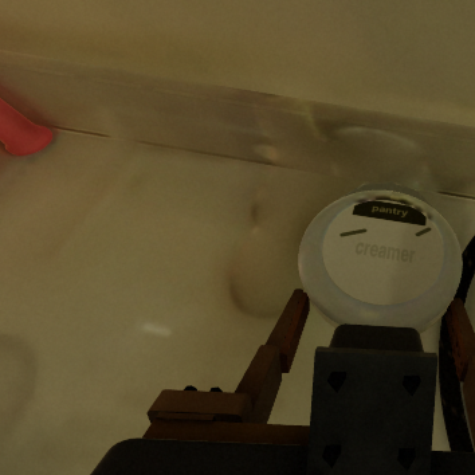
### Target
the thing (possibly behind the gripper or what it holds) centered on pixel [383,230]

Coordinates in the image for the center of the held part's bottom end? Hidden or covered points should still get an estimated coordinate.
x=381, y=261
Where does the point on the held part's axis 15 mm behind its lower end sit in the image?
x=383, y=248
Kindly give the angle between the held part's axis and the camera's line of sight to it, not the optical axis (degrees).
29 degrees
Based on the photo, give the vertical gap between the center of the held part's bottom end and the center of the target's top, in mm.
18.6 mm
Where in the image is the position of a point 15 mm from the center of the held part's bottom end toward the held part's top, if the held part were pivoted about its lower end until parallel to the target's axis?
x=382, y=253
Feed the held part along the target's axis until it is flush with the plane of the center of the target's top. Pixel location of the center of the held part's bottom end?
x=380, y=271
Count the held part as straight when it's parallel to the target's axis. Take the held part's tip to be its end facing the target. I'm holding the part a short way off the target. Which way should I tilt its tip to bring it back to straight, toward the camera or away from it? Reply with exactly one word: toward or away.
away
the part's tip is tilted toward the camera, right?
yes
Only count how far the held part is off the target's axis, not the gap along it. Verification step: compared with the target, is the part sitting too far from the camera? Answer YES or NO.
NO
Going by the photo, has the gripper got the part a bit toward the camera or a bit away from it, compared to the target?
A bit toward the camera, 28.2 mm.
